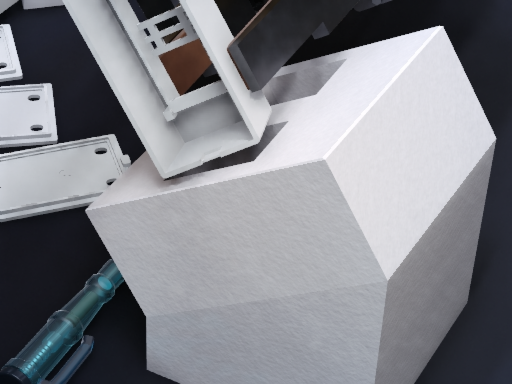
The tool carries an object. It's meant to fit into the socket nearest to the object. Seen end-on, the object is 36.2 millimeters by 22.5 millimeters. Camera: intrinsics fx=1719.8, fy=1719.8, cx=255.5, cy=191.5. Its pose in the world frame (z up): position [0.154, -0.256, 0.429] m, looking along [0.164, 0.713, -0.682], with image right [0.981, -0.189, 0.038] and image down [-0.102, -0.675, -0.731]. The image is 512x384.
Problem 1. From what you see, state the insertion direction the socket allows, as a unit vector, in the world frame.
[0.41, -0.42, -0.81]
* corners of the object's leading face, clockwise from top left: (182, 149), (277, 112), (260, 142), (163, 179)
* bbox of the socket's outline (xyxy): [162, 119, 292, 181]

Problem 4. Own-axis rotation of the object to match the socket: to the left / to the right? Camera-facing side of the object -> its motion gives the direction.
left

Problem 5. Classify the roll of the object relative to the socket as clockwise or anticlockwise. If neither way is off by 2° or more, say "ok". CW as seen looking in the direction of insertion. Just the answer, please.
anticlockwise
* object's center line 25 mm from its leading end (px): (183, 78)

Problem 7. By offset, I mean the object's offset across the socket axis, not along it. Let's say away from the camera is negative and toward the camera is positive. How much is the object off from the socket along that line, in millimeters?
+4.4 mm

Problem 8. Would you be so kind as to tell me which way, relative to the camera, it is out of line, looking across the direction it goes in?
Toward the camera

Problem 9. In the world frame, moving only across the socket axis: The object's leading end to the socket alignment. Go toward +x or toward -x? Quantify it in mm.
1.1 mm +x

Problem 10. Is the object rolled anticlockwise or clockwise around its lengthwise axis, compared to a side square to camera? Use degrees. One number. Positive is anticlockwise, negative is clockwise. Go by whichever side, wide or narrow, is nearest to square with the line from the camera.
-25
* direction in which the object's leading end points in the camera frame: [0.45, 0.83, 0.31]
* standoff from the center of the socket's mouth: 3.9 mm
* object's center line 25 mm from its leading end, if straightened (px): (184, 78)
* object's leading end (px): (220, 145)

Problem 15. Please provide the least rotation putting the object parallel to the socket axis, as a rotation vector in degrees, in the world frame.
[1, 0, 0]

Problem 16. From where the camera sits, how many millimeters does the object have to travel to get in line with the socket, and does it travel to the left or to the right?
1.1 mm, to the right
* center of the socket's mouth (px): (227, 150)

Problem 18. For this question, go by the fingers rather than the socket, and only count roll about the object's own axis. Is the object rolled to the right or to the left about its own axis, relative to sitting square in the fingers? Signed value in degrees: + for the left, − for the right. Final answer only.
-11
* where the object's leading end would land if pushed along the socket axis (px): (226, 156)
